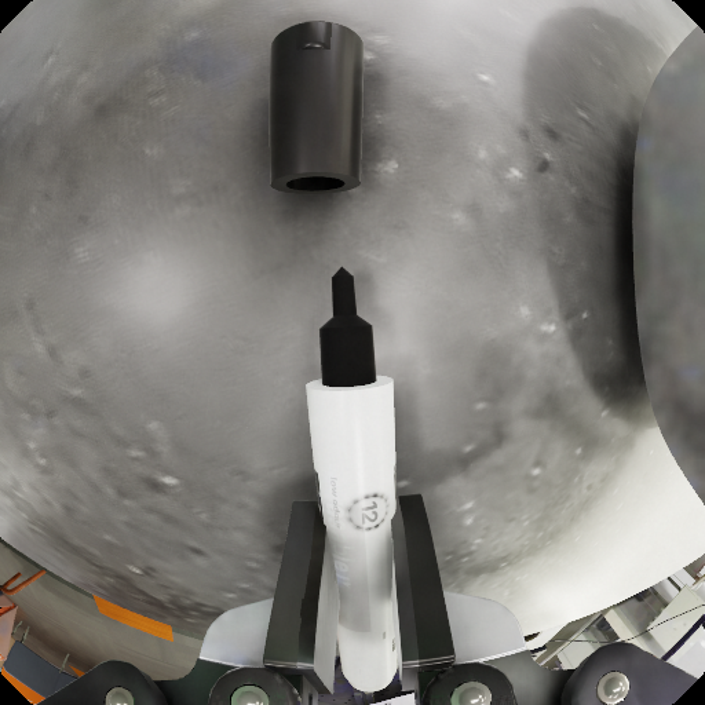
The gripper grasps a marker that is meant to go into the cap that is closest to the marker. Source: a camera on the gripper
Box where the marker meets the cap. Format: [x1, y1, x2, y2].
[170, 90, 500, 420]
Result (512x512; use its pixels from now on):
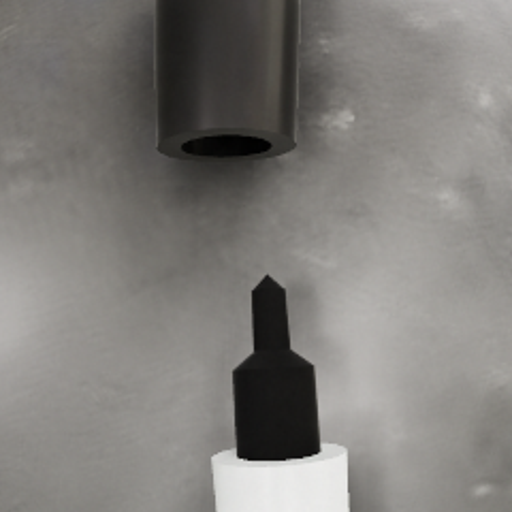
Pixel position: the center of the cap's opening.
(226, 146)
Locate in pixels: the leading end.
(267, 273)
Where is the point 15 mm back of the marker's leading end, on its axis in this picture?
(275, 402)
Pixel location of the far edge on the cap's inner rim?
(228, 157)
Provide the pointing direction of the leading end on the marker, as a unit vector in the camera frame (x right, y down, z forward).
[-0.06, -0.99, -0.08]
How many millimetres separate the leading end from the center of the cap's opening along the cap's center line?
15.2 mm
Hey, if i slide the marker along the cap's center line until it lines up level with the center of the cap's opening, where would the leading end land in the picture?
(265, 147)
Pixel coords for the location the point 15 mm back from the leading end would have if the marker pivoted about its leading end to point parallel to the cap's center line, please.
(269, 398)
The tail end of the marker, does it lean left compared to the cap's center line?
No
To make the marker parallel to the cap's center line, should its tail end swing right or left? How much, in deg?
2° left
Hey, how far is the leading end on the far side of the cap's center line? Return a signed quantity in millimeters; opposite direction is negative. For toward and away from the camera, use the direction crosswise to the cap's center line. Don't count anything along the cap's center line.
0.4
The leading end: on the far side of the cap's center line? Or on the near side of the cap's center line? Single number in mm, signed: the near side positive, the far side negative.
-0.4
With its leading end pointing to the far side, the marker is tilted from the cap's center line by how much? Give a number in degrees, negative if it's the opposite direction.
11
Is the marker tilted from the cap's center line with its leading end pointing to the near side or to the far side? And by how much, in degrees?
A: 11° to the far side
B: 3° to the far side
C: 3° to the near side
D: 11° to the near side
A
